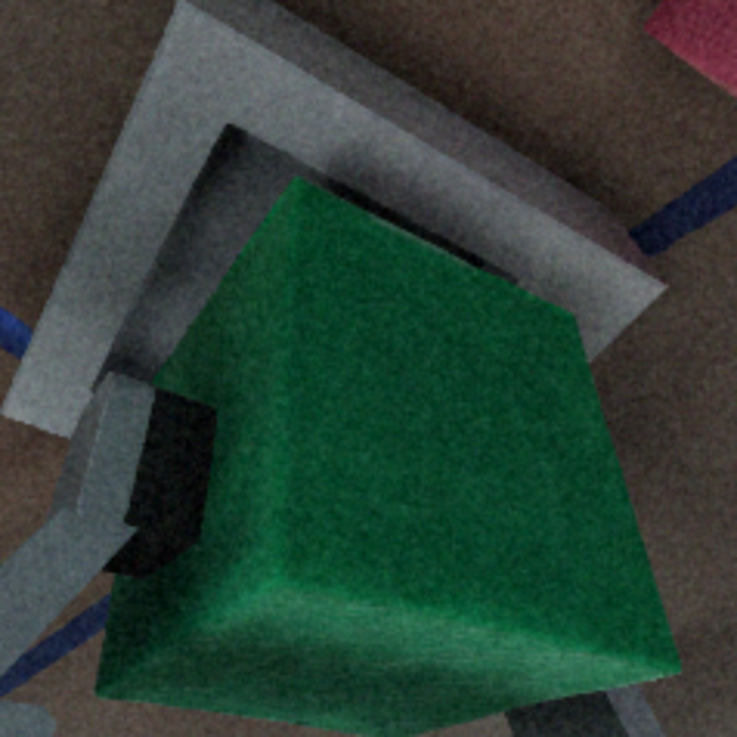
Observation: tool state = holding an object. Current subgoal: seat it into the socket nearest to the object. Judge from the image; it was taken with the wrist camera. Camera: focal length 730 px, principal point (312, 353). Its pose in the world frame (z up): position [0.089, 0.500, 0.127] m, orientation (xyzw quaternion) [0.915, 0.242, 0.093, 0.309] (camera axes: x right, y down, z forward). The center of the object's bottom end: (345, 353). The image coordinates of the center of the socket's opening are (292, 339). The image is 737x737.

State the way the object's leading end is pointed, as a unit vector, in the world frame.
[-0.06, 0.23, -0.97]
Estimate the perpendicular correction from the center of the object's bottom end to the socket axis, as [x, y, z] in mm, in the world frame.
[-5.8, -6.8, 0.0]
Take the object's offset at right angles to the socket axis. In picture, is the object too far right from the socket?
Yes
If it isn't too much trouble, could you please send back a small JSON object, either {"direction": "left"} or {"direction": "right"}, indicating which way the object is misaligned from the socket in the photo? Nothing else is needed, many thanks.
{"direction": "right"}
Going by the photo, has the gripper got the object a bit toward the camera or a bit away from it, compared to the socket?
A bit toward the camera, 2.6 mm.
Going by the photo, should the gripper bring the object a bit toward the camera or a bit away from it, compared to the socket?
A bit away from the camera, 2.6 mm.
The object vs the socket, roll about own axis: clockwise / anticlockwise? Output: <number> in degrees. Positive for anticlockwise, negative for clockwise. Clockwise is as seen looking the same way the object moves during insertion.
0
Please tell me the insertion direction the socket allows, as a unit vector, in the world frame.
[0.00, 0.00, -1.00]
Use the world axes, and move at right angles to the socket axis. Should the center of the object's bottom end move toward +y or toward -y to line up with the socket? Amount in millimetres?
6.8 mm -y
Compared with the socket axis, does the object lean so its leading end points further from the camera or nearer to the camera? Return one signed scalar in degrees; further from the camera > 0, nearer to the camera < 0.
-13
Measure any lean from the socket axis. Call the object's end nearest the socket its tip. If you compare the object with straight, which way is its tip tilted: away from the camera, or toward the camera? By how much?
Toward the camera, 13 degrees
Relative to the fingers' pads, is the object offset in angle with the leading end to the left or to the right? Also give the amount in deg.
1° right
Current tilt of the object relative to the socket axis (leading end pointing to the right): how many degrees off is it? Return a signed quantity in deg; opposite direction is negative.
4
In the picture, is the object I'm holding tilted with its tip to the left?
No
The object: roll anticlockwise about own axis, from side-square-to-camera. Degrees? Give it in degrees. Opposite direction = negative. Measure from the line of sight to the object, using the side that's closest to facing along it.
-32
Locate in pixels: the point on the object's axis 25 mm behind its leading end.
(342, 496)
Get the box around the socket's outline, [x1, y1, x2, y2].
[85, 119, 521, 489]
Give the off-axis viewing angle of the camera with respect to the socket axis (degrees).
37
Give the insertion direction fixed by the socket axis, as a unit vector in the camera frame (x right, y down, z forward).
[-0.02, -0.61, 0.79]
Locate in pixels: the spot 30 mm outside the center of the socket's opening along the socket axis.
(291, 471)
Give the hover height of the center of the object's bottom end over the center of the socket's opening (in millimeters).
8.0
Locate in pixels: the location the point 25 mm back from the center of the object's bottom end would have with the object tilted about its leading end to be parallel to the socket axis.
(356, 471)
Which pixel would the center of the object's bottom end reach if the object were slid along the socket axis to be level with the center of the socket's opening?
(342, 323)
